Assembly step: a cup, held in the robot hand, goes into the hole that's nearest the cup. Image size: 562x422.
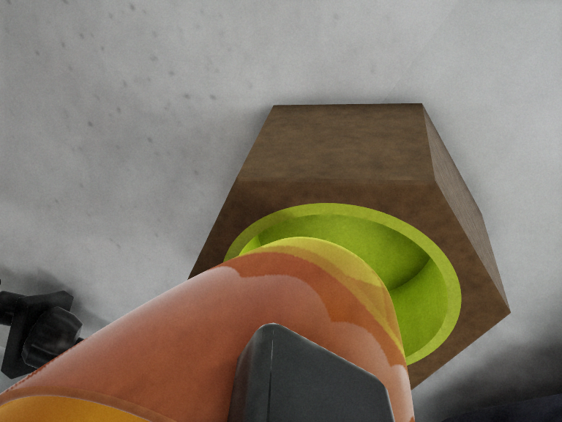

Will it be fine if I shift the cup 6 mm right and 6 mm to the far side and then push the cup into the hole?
No. Swing the cup's rear end 11° right and 12° to the far side, pivoting on its leading end. Then make that move, and slide it straight in.
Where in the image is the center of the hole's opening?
(334, 301)
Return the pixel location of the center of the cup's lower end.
(313, 309)
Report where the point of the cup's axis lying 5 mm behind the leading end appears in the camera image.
(308, 319)
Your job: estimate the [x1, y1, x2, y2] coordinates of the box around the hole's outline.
[232, 214, 447, 368]
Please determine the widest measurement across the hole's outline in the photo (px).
218 px
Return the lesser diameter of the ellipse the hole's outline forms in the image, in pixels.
151 px
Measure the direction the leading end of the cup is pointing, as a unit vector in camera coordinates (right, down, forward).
[0.36, -0.36, 0.86]
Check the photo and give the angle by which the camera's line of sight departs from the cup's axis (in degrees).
38°
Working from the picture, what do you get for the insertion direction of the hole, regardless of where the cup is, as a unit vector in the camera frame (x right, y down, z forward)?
[0.18, -0.57, 0.80]
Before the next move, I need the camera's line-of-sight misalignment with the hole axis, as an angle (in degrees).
47°
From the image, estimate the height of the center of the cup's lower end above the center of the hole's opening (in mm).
11 mm
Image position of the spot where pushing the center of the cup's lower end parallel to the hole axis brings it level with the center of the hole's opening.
(317, 284)
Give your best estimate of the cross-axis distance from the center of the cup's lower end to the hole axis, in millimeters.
9 mm
